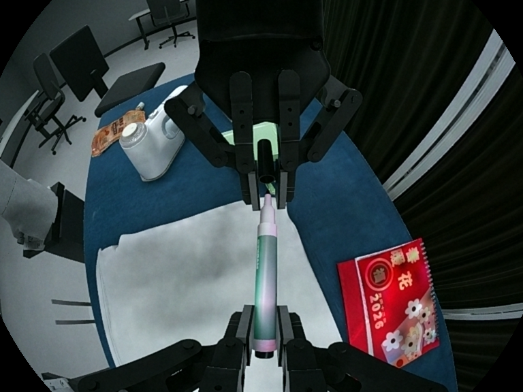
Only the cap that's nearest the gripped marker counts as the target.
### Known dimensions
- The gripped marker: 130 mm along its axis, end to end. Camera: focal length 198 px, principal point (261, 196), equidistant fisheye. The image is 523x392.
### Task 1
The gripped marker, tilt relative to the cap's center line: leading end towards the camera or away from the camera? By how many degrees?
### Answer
Away, 7 degrees
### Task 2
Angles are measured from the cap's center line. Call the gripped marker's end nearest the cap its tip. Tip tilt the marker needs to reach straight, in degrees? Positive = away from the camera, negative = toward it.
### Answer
-7°
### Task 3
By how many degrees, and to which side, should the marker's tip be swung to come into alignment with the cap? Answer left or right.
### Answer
4 degrees, left
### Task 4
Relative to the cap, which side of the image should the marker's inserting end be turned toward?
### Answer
Left
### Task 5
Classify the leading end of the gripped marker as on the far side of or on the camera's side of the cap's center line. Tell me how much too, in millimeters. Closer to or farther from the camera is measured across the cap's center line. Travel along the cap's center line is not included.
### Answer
0 mm
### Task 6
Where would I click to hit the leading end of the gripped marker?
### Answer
(267, 189)
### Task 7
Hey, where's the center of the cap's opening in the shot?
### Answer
(266, 179)
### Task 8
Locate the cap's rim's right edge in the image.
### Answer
(273, 179)
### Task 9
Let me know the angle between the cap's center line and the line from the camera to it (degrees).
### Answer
59 degrees
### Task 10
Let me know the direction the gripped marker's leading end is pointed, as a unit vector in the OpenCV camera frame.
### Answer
[0.03, -0.84, 0.55]
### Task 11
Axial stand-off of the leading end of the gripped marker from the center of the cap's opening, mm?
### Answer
11 mm
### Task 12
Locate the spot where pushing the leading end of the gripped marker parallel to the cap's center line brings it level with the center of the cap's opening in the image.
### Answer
(267, 179)
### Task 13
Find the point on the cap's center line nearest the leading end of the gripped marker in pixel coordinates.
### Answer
(267, 190)
